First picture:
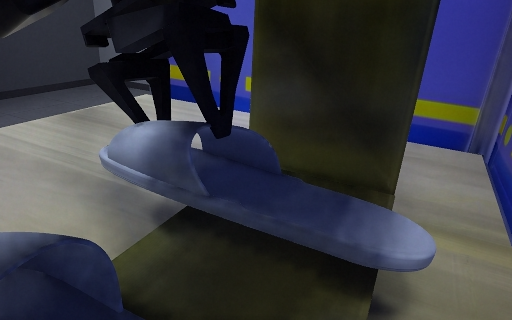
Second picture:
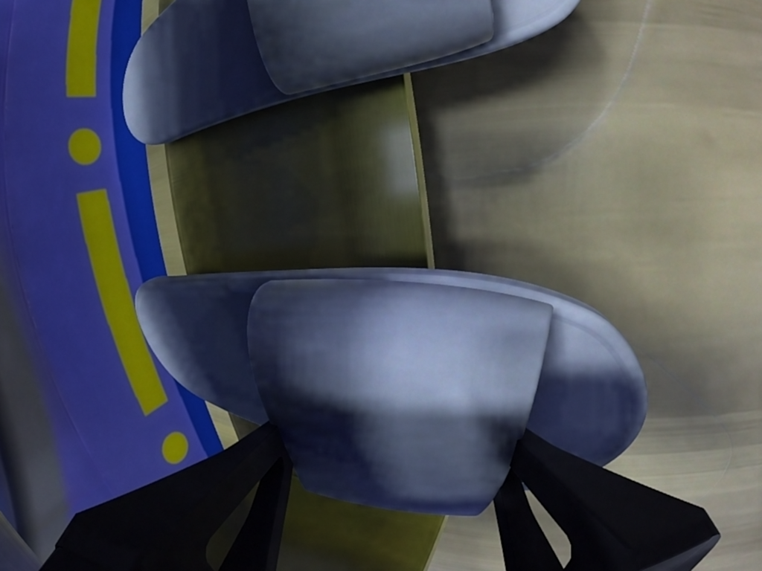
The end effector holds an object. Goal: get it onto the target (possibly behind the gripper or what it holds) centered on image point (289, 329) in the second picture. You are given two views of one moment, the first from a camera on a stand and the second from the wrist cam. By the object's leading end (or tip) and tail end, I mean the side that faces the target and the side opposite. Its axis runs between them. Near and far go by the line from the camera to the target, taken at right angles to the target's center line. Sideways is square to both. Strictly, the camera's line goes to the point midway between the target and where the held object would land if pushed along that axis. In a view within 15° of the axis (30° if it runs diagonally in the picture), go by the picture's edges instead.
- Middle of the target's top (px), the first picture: (270, 234)
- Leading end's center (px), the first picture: (244, 196)
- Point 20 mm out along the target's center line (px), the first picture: (272, 210)
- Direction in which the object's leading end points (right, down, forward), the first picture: [-0.16, 0.96, 0.23]
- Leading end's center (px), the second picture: (318, 369)
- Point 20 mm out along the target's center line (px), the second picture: (265, 345)
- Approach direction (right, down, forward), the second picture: [0.38, -0.29, 0.88]
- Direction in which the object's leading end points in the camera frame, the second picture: [0.38, -0.47, 0.80]
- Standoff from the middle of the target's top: 18.7 mm
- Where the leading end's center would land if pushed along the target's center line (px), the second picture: (338, 351)
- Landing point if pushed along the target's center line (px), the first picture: (243, 217)
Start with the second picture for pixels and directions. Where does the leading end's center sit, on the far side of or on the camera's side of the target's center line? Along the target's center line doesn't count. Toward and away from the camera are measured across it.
Camera's side
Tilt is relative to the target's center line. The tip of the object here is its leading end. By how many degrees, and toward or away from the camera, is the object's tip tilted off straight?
8 degrees, toward the camera.
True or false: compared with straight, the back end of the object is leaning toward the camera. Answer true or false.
false
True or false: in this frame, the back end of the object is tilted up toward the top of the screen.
False
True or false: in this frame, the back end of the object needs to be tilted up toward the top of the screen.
True
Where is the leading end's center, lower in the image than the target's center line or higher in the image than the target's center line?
Lower
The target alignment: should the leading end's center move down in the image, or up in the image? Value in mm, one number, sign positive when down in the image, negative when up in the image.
-23.4
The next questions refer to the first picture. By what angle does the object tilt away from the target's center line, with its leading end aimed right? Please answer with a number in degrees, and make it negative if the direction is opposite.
-6
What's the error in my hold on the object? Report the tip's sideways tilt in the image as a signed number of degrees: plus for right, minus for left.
-6°
